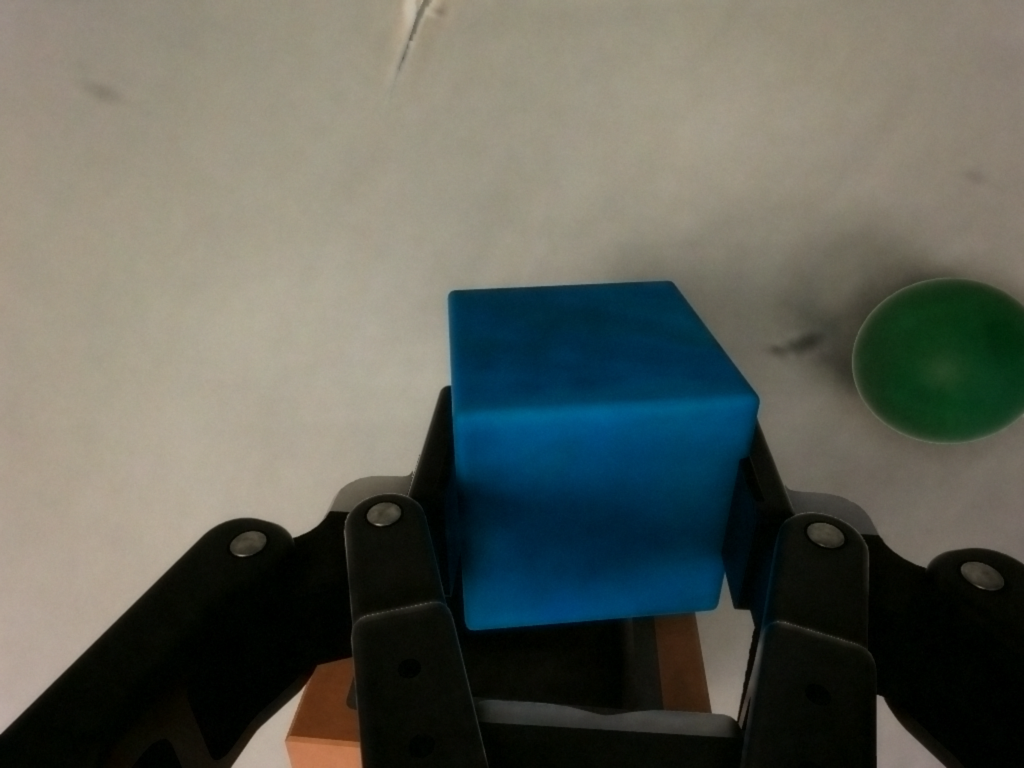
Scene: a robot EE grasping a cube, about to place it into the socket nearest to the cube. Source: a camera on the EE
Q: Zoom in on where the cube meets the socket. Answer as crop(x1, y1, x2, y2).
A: crop(330, 188, 910, 768)
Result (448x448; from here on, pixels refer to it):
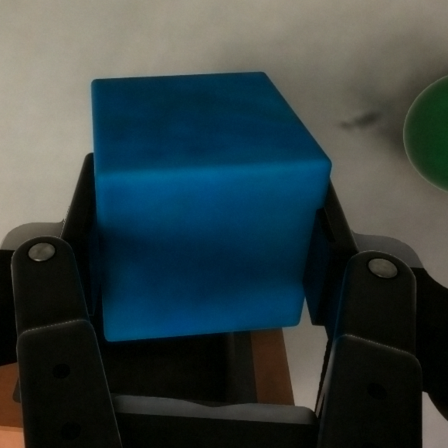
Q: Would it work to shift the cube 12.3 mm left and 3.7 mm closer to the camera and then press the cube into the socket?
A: No. Twist the cube 10° clockwise, as seen from its rear end. Then make that move, and slide it straight in.
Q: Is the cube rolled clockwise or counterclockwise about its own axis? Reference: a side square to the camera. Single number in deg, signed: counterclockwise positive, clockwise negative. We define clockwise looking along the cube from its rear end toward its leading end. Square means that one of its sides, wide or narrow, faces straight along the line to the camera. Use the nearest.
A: 12
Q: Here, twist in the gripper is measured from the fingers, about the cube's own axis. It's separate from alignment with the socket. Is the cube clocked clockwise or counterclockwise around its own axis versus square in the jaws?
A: counterclockwise
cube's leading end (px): [187, 267]
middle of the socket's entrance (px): [143, 315]
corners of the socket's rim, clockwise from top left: [72, 249], [228, 259], [238, 403], [34, 386]
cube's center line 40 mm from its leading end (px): [193, 148]
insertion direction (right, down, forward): [-0.01, 0.85, 0.52]
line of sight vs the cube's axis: 47°
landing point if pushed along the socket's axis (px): [184, 308]
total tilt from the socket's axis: 1°
